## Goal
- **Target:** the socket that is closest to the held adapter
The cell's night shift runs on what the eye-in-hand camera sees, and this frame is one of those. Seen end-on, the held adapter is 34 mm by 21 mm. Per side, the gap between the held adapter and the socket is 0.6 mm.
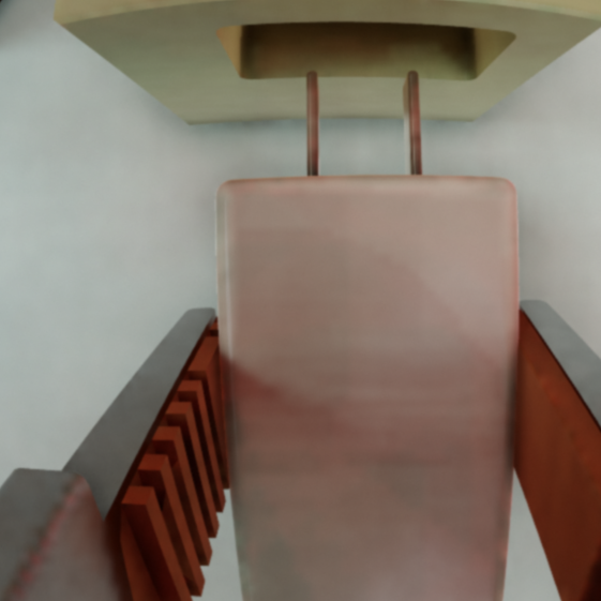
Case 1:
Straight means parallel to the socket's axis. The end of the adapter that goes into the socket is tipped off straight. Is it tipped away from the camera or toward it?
away
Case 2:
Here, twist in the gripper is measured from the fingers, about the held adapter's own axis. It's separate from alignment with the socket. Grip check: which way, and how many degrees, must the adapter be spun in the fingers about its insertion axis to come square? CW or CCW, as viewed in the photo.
CCW 2°
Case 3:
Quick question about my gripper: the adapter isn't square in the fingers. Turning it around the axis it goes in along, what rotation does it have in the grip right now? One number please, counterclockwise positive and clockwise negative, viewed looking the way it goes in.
-2°
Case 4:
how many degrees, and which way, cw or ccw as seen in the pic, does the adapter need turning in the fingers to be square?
2° ccw
